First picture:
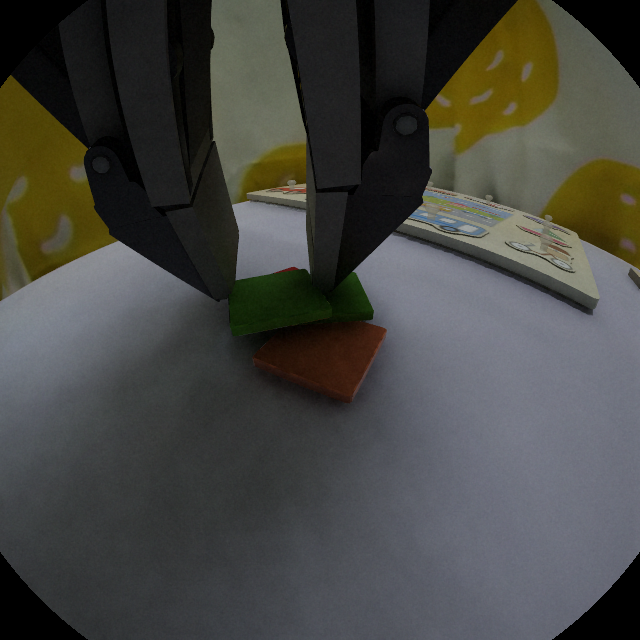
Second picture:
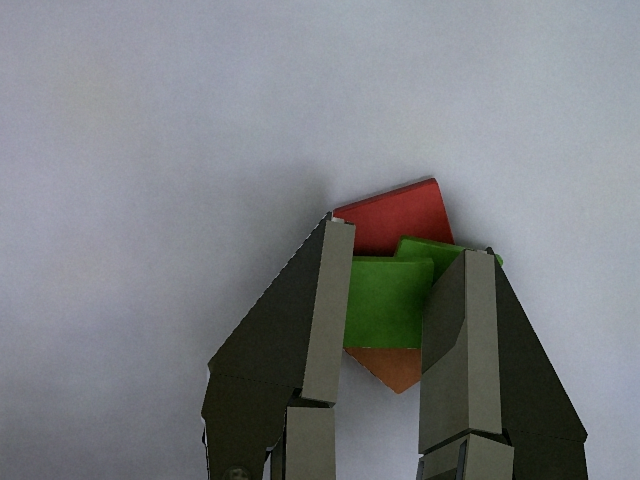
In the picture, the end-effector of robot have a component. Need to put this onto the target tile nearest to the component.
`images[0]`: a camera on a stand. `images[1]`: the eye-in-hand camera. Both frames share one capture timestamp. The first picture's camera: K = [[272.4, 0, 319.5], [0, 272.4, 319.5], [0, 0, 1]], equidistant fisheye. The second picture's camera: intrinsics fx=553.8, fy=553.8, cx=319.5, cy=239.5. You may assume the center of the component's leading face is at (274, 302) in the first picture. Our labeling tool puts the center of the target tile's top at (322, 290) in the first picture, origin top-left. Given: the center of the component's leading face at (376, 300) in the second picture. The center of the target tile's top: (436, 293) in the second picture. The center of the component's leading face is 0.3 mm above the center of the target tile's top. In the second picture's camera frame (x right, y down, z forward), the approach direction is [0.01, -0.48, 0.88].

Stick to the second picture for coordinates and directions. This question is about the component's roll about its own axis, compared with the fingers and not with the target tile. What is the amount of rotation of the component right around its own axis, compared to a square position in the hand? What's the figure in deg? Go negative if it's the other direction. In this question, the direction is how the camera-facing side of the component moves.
-11.8
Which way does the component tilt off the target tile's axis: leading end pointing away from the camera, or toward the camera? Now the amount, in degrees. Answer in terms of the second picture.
0.0°
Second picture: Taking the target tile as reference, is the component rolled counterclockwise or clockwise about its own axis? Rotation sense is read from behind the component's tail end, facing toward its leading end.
counterclockwise
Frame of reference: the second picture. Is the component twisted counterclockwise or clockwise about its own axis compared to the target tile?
counterclockwise
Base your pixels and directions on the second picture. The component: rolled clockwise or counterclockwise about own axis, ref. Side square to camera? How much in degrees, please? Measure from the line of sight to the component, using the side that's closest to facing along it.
8.9° clockwise
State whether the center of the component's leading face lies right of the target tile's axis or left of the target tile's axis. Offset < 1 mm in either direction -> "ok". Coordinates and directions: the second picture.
left
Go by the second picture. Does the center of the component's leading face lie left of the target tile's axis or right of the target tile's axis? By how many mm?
15.0 mm left
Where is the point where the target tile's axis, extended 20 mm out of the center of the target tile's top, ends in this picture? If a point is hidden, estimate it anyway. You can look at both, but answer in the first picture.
(321, 226)
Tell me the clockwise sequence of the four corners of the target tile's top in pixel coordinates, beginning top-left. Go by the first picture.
(281, 275), (355, 271), (375, 311), (278, 317)
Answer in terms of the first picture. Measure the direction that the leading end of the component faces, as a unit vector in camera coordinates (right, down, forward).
[0.02, 0.82, 0.58]
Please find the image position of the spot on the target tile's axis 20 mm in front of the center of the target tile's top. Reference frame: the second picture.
(452, 345)
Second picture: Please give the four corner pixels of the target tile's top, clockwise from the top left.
(401, 238), (505, 260), (467, 343), (372, 324)
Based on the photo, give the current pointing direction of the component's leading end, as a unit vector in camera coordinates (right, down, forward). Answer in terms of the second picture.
[0.02, -0.48, 0.88]
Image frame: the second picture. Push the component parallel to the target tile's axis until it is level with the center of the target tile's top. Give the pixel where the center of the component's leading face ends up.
(375, 299)
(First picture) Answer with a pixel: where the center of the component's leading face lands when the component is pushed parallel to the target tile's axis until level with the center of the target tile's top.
(274, 302)
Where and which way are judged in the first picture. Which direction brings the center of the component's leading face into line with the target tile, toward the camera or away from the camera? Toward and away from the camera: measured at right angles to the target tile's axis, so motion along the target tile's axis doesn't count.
away
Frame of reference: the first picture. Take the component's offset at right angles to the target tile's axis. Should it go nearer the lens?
No
